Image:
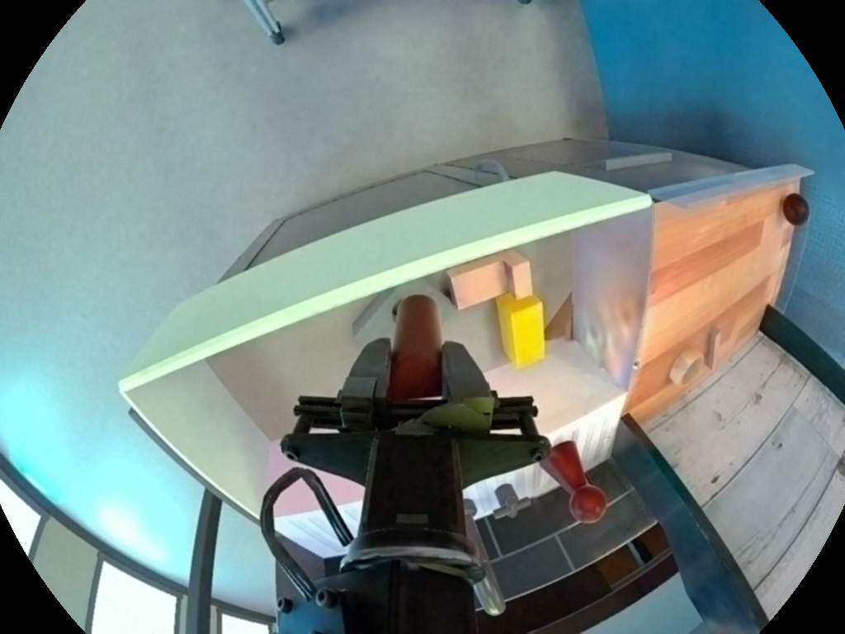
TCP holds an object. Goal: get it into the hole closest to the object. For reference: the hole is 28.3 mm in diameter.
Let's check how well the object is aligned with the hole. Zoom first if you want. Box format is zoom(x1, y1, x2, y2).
zoom(320, 230, 530, 440)
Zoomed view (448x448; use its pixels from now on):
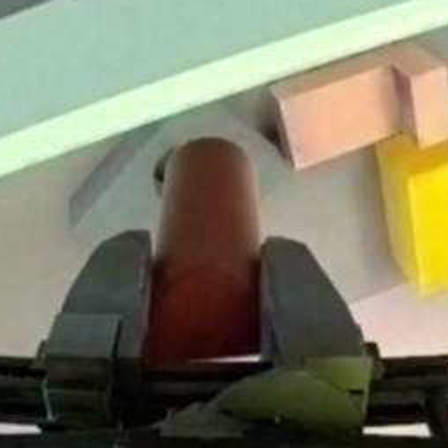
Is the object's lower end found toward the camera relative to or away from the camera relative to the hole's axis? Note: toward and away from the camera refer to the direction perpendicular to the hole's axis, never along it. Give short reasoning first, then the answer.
Leading end at (210, 176), hole at (194, 176)
Gap along the axis ≈ 24.4 mm
Pushed straight in, it lands at (194, 141)
Its miss has a component of 32.3 px toward the camera
Scale that way ≈ 2.63 px/mm
Offset = 32.3 / 2.63 = 12.3 mm
Final answer: Toward
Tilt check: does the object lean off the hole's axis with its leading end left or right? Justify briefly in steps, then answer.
Leading end at (210, 176)
50 mm back along its center line: (207, 281)
If it were straight, that would be at (255, 277)
The difference has a component of 44.6 px left
At about 4.26 px/mm, that's 44.6 / 4.26 = 10.5 mm
Its back end leans asin(10.5 / 50) = 12° that way, so its leading end points right
Final answer: Right
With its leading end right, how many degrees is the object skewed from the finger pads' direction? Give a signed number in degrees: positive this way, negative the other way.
0
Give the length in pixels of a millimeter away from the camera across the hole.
2.6
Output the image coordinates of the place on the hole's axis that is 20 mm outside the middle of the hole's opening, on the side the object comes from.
(207, 206)
